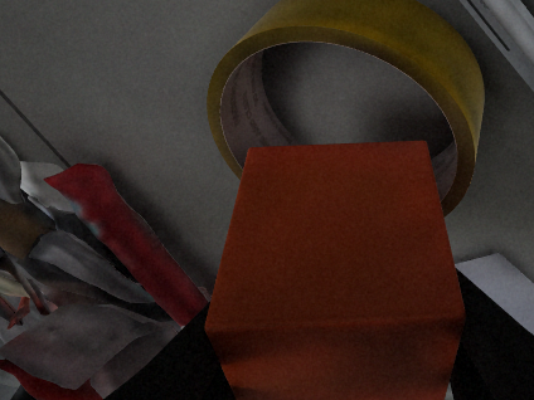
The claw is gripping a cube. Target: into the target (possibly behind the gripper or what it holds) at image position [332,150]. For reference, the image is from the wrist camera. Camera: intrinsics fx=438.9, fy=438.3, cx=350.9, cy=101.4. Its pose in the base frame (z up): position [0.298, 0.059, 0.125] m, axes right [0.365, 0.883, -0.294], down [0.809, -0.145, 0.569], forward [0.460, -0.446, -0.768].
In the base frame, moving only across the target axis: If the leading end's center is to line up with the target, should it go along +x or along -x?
-x
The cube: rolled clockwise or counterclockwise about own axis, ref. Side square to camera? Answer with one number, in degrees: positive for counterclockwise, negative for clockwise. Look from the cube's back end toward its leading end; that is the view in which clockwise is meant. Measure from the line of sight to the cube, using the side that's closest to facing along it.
1
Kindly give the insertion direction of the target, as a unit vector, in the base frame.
[0.00, 0.00, -1.00]
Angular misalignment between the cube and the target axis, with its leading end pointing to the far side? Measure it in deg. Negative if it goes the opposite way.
6
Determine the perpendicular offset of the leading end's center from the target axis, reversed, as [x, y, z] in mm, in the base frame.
[-11.9, -2.0, 0.0]
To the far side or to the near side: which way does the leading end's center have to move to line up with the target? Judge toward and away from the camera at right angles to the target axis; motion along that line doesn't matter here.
near side
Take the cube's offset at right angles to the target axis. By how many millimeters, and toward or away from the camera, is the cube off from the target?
7.8 mm away from the camera.
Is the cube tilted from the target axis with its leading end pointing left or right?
left
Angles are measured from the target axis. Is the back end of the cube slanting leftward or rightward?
It slants rightward.
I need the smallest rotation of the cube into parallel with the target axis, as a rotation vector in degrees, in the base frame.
[18, -7, 0]
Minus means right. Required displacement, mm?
9.2 mm
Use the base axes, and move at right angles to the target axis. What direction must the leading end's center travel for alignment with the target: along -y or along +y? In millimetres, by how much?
2.0 mm -y
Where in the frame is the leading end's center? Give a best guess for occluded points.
[340, 203]
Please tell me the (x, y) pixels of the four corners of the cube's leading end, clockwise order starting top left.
[248, 145], [426, 138], [414, 249], [271, 256]
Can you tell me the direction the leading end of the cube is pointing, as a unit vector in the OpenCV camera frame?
[-0.04, -0.59, 0.80]
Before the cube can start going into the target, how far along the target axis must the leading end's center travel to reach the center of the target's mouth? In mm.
11.4 mm
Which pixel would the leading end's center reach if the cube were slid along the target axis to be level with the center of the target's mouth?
[351, 177]
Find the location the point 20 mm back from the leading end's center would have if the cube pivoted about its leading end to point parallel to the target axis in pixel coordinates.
[317, 259]
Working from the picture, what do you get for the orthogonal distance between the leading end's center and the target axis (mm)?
12.1
